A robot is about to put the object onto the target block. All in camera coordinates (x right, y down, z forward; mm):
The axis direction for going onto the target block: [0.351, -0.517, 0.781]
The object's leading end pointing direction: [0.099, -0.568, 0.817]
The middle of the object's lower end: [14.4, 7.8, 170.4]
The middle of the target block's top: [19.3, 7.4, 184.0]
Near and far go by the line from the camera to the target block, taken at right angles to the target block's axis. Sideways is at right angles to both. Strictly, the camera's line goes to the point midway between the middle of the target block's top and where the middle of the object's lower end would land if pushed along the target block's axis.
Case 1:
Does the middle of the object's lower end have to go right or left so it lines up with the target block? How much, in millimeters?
2.8 mm right
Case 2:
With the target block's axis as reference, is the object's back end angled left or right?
Right
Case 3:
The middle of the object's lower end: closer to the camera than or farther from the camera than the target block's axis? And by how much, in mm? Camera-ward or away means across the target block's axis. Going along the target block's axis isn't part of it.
6.6 mm closer
